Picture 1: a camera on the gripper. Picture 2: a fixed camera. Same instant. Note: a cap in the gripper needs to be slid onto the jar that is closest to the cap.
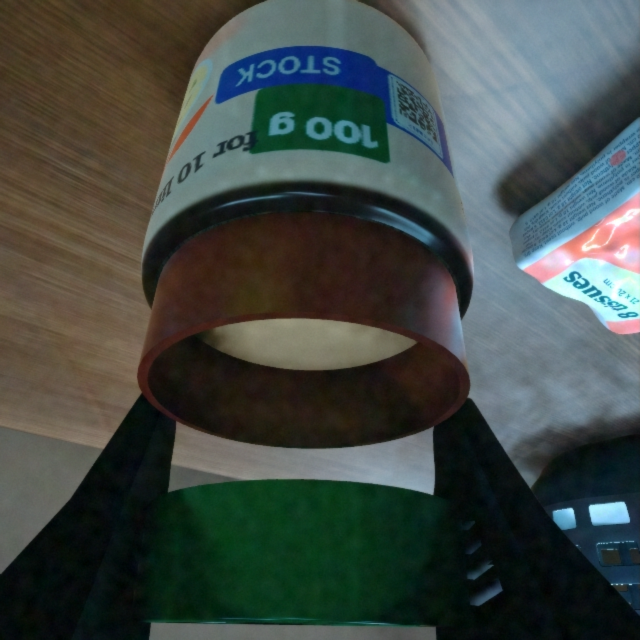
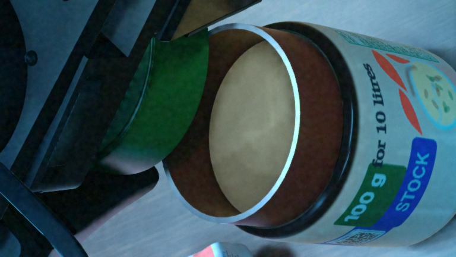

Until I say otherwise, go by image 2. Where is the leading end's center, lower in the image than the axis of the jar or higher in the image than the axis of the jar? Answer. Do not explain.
higher
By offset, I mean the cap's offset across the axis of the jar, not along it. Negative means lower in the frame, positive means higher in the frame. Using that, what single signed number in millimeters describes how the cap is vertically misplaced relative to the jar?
+13 mm
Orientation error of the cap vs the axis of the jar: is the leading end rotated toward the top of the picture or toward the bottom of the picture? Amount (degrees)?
0°
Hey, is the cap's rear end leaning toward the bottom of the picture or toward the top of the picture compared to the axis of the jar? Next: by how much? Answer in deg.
0°
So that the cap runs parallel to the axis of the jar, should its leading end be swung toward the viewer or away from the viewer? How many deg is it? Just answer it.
0°
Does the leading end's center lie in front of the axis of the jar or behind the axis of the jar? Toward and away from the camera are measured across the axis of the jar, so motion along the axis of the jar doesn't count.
behind
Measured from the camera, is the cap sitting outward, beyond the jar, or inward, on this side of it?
Outward
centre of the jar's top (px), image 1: (304, 399)
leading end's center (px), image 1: (304, 516)
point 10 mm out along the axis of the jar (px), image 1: (302, 452)
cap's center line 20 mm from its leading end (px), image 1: (302, 621)
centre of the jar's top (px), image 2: (226, 122)
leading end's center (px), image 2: (132, 62)
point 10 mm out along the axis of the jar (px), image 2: (201, 119)
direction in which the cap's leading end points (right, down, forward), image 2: [0.72, 0.10, 0.69]
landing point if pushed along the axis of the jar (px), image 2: (168, 68)
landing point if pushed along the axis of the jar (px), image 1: (306, 451)
